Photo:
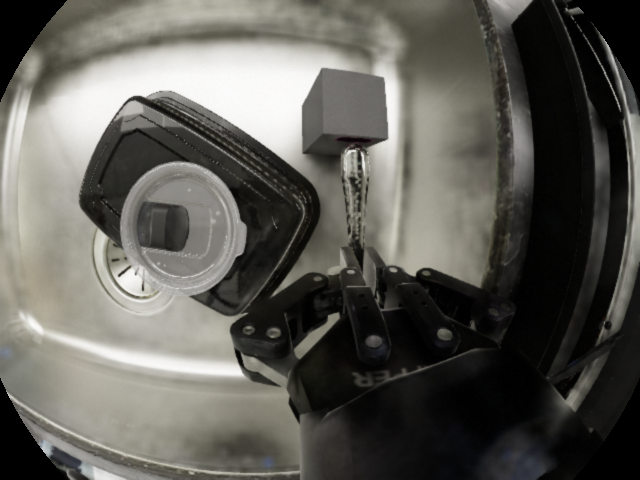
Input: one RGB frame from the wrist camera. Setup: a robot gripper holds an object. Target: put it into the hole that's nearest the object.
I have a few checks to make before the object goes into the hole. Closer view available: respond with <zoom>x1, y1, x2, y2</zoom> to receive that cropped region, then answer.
<zoom>300, 130, 420, 250</zoom>
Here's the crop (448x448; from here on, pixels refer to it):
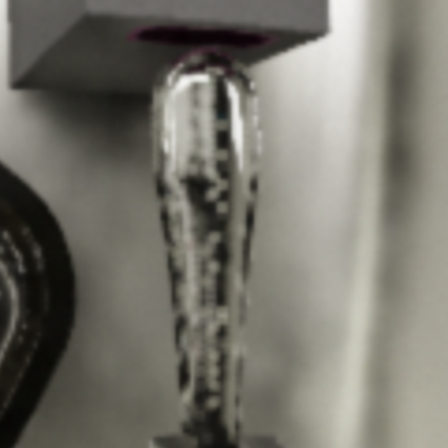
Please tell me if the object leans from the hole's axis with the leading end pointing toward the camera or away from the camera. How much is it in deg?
0°
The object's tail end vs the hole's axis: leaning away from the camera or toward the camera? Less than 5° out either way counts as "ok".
ok
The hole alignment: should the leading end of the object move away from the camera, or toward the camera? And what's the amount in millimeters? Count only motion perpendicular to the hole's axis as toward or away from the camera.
Unclear from this view: somewhere between 12.0 mm toward and 2.0 mm away. A closer look or another angle would help.
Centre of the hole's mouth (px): (203, 37)
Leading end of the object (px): (203, 50)
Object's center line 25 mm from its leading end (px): (208, 181)
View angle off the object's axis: 78°
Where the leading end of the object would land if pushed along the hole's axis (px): (203, 42)
